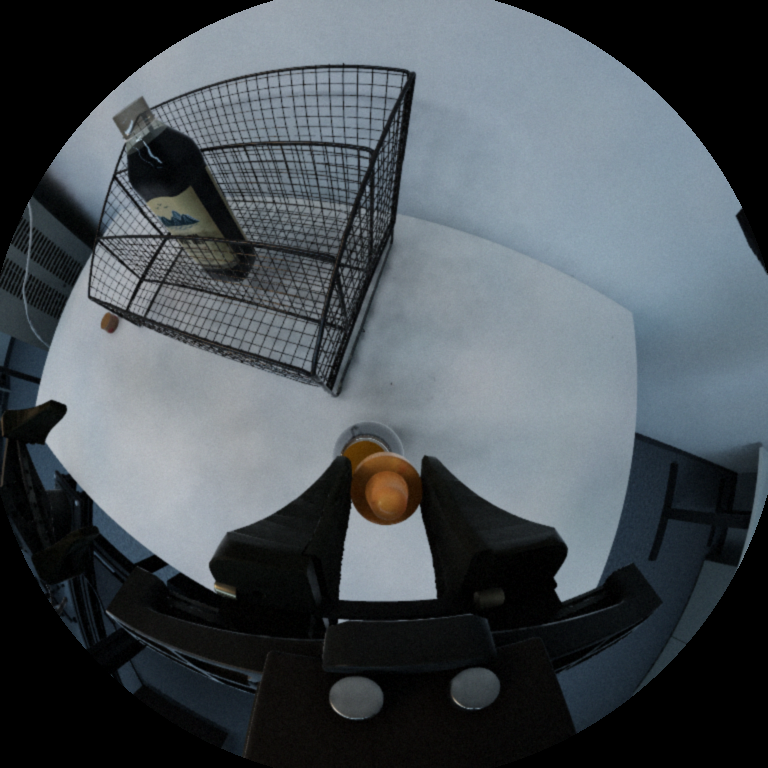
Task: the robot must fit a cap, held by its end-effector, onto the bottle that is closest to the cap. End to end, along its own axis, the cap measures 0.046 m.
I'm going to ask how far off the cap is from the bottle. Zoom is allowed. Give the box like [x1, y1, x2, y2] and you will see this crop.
[310, 410, 450, 550]
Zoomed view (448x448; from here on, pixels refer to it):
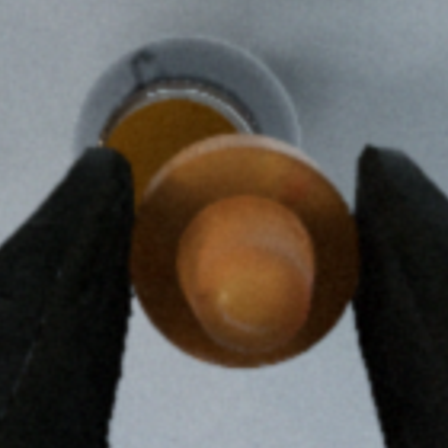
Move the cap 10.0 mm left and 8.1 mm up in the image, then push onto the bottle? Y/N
Yes. It's already straight, so go ahead.
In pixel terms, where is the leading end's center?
(240, 237)
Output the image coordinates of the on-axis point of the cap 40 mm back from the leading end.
(252, 296)
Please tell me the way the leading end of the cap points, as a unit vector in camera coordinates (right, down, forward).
[-0.02, 0.21, 0.98]
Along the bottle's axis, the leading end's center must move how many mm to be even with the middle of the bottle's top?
Can't tell exactly when looking along the axis: roughly 4 to 19 mm. A side view would help.
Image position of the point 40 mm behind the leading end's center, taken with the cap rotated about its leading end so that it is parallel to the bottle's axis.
(256, 299)
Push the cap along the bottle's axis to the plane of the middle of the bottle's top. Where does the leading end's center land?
(237, 222)
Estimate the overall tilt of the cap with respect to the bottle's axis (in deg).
1°
